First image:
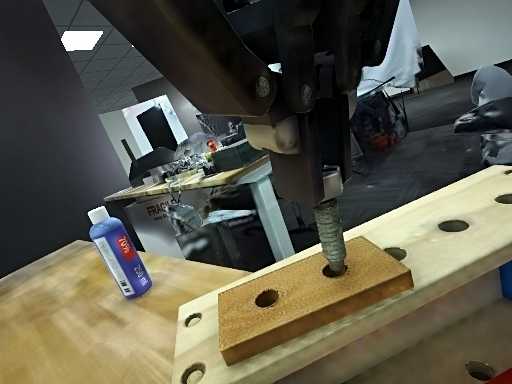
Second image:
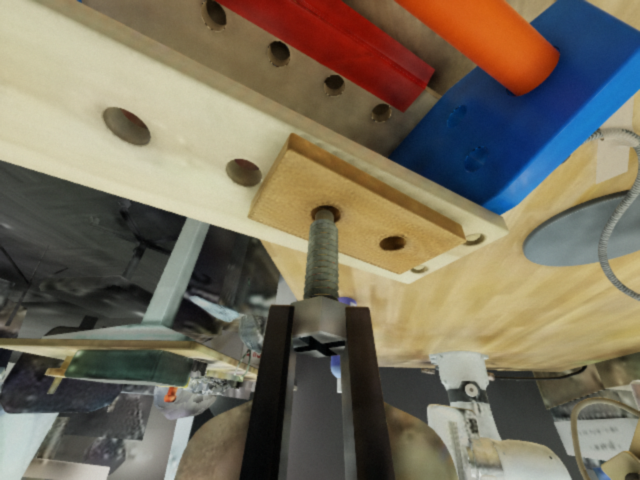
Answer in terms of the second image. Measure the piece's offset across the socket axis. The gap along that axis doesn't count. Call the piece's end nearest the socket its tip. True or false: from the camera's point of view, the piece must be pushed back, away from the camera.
True
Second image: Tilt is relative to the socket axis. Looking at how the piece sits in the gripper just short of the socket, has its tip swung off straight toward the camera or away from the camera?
Its tip has swung 6.8° away from the camera.
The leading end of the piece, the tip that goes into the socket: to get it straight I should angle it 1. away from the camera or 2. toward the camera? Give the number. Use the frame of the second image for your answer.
2
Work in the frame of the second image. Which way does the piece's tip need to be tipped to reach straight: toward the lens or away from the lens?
Toward the lens, by 6.8°.
